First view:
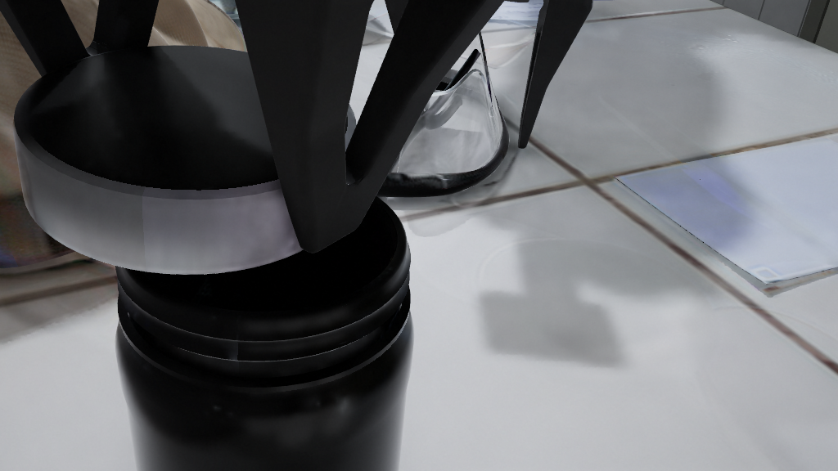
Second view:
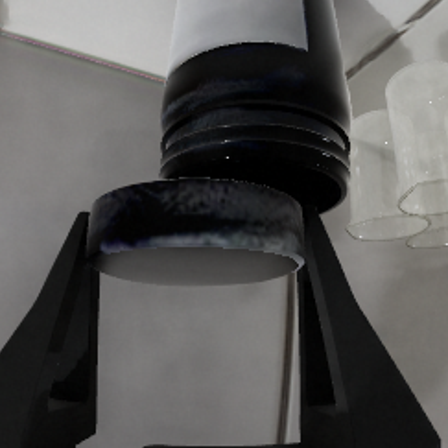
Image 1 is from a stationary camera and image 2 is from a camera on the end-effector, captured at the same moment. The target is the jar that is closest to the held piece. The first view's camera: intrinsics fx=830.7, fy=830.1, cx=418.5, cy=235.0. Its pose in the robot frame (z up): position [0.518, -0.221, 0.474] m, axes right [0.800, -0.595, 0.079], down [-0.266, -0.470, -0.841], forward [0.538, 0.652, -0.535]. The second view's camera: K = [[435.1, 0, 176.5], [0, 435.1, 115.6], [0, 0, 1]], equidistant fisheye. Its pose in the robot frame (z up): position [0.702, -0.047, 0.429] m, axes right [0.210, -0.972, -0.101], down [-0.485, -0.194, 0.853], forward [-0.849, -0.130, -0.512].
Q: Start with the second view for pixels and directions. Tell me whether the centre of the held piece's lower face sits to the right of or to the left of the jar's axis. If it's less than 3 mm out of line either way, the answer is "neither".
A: Left

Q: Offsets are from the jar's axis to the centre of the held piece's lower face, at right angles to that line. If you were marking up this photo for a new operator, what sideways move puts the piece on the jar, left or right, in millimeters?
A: Right, 17.6 mm

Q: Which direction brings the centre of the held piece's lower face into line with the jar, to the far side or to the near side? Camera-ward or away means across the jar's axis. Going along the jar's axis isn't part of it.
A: Near side

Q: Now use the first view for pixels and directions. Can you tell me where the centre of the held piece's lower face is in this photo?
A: x=194, y=179

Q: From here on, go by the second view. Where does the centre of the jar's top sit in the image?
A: x=254, y=198

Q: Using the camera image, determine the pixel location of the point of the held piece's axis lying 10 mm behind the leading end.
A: x=195, y=249

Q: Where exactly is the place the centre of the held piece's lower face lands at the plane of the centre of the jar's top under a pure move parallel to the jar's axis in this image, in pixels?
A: x=197, y=198

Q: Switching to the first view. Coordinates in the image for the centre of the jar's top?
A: x=266, y=232

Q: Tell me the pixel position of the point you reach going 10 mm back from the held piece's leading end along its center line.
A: x=194, y=137

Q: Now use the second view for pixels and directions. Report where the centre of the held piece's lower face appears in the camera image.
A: x=195, y=218

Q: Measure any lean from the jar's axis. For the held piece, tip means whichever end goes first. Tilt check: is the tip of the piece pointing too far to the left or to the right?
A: left

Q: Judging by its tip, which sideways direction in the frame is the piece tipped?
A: Left

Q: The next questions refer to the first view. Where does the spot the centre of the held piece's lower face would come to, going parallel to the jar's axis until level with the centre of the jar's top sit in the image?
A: x=196, y=207

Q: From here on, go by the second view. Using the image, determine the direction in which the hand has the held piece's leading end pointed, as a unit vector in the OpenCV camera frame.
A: [0.03, -0.85, 0.52]

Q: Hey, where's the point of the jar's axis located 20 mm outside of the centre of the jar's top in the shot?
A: x=251, y=261

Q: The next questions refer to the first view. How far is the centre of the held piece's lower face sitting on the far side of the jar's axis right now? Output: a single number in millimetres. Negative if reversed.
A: 11.1

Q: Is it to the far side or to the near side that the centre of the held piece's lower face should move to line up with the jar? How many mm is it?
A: 11.1 mm to the near side

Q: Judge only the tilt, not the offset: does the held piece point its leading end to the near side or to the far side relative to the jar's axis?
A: Far side

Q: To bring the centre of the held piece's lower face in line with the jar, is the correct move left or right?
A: Right

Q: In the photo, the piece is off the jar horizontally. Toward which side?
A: The left side
